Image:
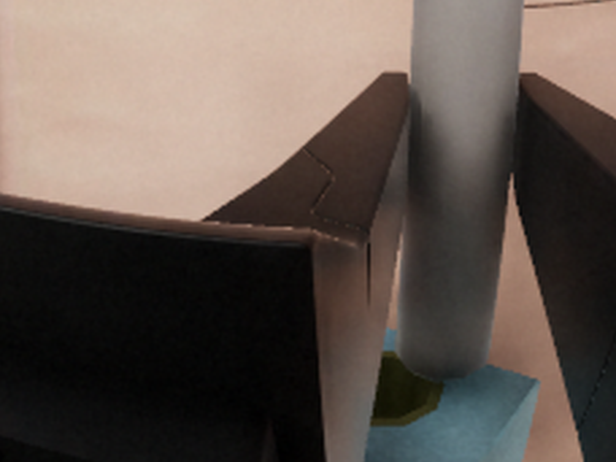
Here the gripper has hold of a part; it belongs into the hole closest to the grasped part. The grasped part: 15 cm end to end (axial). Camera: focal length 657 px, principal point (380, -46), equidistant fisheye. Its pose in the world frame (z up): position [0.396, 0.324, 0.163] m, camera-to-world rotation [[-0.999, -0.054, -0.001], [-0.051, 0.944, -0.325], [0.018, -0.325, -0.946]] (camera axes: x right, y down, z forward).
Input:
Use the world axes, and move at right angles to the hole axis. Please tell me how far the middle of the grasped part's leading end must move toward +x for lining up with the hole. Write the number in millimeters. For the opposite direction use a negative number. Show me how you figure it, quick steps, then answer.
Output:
Move to the right ≈ -10.3 mm, along [-1.00, 0.04, 0.09]
Move further from the camera ≈ -8.2 mm, along [-0.10, -0.36, -0.93]
x: -10.3 × -1.0 + -8.2 × -0.1 = 11.1 mm
Answer: 11.1

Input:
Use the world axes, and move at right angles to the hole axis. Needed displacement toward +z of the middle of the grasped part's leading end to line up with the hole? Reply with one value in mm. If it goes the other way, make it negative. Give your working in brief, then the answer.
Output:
Move to the right ≈ -10.3 mm, along [-1.00, 0.04, 0.09]
Move further from the camera ≈ -8.2 mm, along [-0.10, -0.36, -0.93]
z: -10.3 × 0.09 + -8.2 × -0.93 = 6.7 mm
Answer: 6.7

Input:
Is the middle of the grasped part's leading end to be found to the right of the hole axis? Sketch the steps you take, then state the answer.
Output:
Leading end at (441, 361), hole at (379, 385)
Gap along the axis ≈ 0.4 mm
Pushed straight in, it lands at (441, 362)
Its miss has a component of 59.8 px to the right
Scale that way ≈ 5.81 px/mm
Offset = 59.8 / 5.81 = 10.3 mm
Answer: Yes

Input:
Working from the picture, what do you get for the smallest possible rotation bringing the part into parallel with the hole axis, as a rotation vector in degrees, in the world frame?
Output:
[1, 0, -1]

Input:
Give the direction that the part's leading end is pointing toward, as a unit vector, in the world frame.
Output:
[-0.02, 0.93, -0.37]

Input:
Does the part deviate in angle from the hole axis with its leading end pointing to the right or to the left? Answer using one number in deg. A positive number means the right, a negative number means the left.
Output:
1

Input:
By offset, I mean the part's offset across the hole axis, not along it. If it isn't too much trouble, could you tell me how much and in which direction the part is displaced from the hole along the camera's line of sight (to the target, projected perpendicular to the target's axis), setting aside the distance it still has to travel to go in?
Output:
8.2 mm away from the camera

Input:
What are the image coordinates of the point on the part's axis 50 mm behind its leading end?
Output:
(463, 98)

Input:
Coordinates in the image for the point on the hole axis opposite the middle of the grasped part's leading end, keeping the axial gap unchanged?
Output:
(379, 384)
